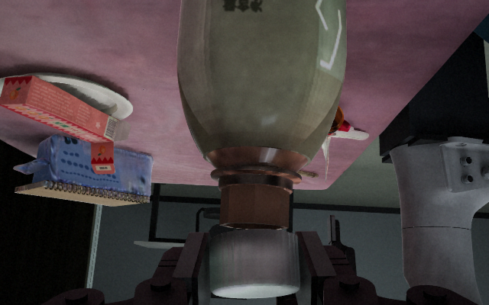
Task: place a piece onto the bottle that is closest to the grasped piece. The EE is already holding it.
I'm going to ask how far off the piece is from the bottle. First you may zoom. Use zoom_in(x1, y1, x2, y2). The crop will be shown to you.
zoom_in(170, 155, 320, 305)
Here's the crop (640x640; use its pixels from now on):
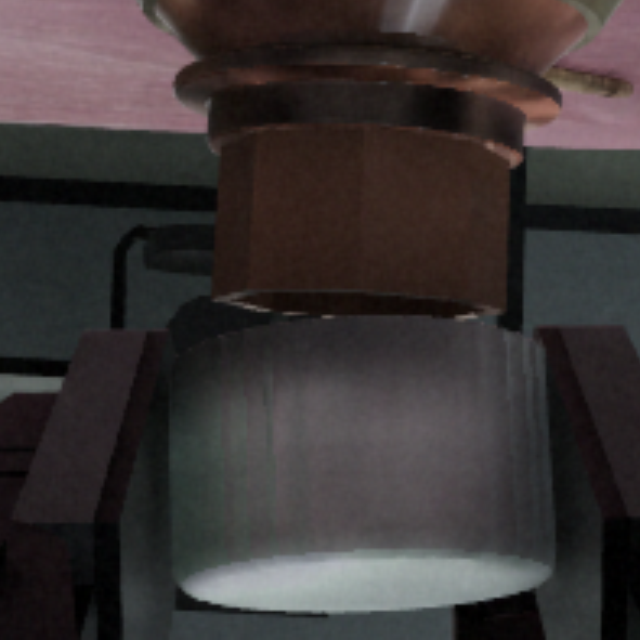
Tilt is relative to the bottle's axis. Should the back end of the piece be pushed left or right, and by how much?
Left, 5°
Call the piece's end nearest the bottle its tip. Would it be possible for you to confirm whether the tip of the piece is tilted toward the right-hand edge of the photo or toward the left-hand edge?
It is tilted toward the left-hand edge.
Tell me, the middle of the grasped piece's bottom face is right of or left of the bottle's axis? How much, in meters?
right, 0.0001 m
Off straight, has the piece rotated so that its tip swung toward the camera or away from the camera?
Away from the camera
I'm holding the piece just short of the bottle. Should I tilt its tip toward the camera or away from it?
Toward the camera.
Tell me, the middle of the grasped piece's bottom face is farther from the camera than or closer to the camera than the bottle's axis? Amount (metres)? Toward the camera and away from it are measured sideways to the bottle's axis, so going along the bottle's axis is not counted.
Unclear from this view: probably between 0.0090 m closer and 0.0030 m farther. I'd look again from closer, or from another side.
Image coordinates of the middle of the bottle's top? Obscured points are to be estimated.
(358, 306)
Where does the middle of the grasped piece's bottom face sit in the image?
(357, 365)
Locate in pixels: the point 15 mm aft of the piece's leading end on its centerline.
(365, 568)
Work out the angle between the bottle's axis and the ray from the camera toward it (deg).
84°
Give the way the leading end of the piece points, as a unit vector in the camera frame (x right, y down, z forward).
[-0.03, -0.91, 0.42]
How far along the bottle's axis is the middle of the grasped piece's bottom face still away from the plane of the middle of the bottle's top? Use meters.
0.0051 m
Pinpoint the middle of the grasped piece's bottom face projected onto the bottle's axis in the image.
(355, 371)
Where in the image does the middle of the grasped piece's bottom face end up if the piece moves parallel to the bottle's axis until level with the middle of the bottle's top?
(360, 297)
